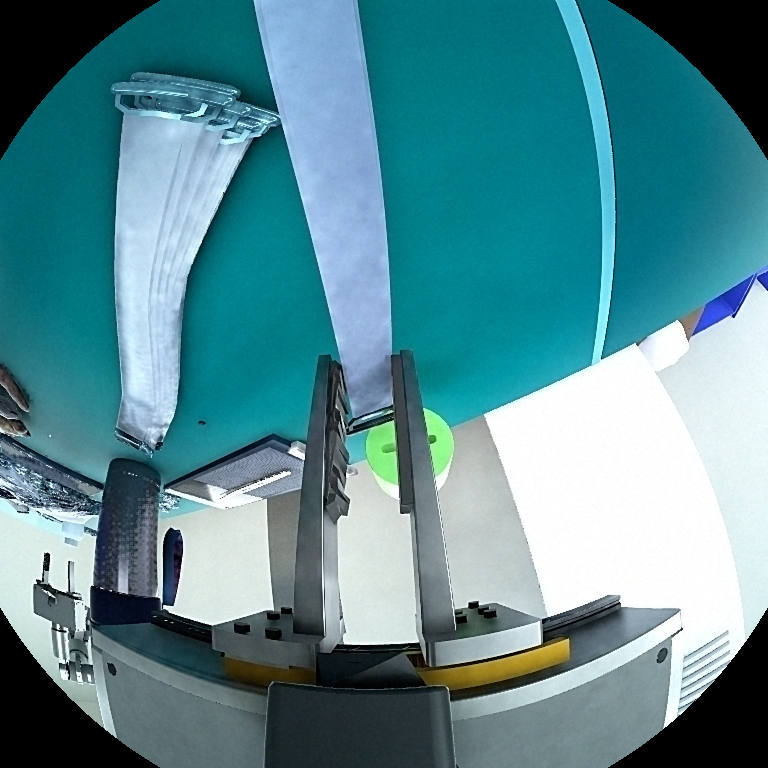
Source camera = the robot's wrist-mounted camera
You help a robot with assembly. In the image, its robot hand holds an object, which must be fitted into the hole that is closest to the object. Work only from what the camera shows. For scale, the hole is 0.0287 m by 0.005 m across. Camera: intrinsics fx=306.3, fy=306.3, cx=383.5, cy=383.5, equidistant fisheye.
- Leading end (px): (374, 425)
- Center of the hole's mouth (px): (409, 444)
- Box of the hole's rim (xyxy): [381, 434, 436, 452]
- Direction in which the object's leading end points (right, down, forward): [0.08, 0.56, 0.82]
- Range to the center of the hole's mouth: 15.6 cm
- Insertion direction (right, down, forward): [0.11, 0.57, 0.81]
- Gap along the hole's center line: 25 mm
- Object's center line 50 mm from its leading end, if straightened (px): (352, 350)
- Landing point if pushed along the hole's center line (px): (381, 447)

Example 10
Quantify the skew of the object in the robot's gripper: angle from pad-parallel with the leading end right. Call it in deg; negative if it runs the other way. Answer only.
2

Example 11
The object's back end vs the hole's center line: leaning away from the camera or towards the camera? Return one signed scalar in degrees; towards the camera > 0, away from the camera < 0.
1

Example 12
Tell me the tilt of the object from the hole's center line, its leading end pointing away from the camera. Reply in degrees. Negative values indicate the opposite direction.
1

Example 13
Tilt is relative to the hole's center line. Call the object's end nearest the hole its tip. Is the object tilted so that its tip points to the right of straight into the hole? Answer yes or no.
no

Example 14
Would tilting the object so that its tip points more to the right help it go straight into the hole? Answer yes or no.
yes

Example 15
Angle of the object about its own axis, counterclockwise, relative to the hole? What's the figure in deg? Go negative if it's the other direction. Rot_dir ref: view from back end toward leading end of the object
10

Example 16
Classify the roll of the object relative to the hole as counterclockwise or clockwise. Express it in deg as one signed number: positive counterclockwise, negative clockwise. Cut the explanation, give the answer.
10

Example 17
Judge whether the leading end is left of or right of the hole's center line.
Left
